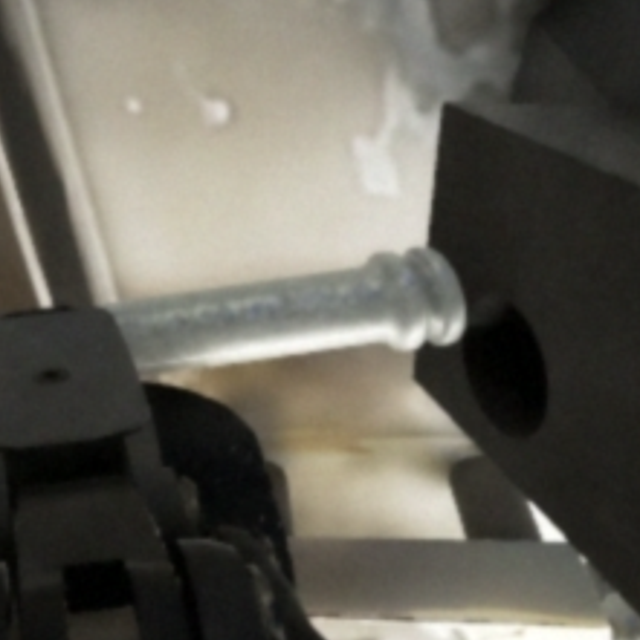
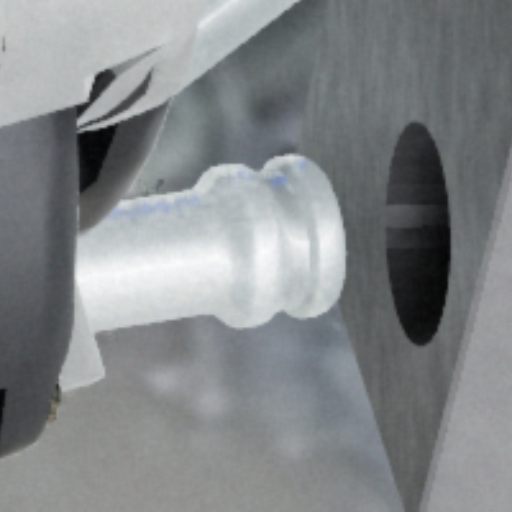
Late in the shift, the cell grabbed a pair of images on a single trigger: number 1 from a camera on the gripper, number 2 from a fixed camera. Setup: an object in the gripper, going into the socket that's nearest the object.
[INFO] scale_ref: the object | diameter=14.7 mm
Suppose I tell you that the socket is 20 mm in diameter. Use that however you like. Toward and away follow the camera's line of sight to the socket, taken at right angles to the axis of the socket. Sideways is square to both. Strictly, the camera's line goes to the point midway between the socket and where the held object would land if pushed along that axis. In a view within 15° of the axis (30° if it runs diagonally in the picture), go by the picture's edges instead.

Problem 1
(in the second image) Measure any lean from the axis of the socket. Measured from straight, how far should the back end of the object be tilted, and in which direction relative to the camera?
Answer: 6.3°, away from the camera
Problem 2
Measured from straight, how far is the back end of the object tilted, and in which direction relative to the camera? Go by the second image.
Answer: 6.3°, toward the camera
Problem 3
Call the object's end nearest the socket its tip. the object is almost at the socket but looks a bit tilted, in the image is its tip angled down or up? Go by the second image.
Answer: its tip is angled up.
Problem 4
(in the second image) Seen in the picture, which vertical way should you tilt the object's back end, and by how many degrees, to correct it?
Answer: Up, 6.8°
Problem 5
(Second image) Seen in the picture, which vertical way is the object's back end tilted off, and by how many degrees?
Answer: Down, 6.8°
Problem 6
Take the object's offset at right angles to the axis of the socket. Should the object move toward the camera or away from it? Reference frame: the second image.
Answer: toward
